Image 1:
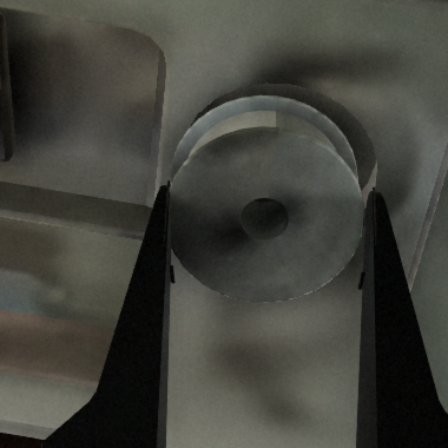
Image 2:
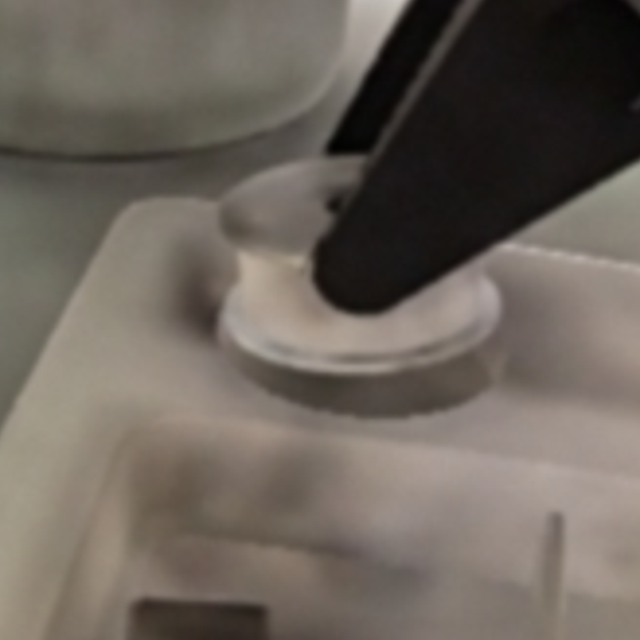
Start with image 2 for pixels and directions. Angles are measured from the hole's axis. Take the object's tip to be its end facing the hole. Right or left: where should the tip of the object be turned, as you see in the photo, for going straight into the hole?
left
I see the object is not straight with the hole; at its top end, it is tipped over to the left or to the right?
It is tipped to the left.
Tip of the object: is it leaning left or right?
Right.
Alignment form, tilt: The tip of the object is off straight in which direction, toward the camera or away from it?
The tip is off straight by 5° toward the camera.
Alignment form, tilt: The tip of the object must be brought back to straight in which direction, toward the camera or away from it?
The tip must be brought back 5° away from the camera.
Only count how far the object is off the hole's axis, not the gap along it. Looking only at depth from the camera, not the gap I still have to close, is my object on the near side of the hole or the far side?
It's on the near side.
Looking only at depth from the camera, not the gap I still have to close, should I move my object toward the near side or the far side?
Toward the far side.
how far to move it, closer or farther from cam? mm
farther, 1.6 mm
